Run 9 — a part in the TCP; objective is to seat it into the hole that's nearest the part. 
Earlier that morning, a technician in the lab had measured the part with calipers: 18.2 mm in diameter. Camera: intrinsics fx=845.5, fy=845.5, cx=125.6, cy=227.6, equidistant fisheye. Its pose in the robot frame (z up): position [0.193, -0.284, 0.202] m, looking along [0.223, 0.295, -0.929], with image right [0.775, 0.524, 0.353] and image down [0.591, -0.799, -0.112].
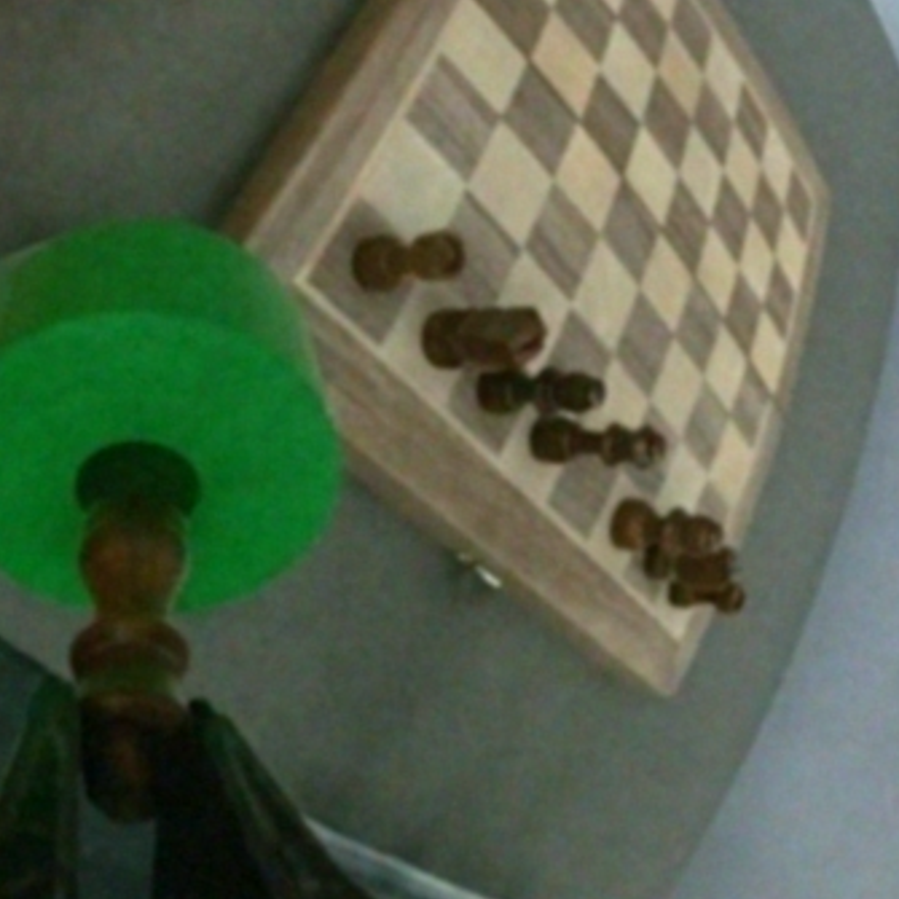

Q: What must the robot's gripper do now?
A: Swing the part's back end 6° away from the viewer, pivoting on its leading end. Move the part 5.4 mm toward the viewer. Then guide it straight in.
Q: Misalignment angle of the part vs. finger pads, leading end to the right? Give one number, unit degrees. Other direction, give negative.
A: 0
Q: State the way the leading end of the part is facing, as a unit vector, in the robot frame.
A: [0.05, 0.54, -0.84]
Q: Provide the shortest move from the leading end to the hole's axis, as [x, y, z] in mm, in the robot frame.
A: [-3.2, 3.5, 2.7]
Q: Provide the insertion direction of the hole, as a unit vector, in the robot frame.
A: [0.00, 0.62, -0.79]
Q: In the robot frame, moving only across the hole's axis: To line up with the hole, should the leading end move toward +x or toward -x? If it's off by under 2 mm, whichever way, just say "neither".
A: -x
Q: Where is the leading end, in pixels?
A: (134, 533)
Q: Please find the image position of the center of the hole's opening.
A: (137, 489)
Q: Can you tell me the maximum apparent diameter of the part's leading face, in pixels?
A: 109 px
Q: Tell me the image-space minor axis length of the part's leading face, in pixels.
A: 83 px
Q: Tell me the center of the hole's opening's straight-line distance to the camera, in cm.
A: 14.5 cm
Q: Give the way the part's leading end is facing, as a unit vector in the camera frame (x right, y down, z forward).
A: [0.03, -0.30, 0.95]
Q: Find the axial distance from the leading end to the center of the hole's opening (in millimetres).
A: 5.1 mm
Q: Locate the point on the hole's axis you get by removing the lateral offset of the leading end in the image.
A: (136, 510)
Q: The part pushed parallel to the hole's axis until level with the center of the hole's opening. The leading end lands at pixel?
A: (135, 512)
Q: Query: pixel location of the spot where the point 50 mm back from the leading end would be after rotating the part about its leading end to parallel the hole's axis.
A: (118, 795)
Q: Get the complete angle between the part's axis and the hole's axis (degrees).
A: 6°
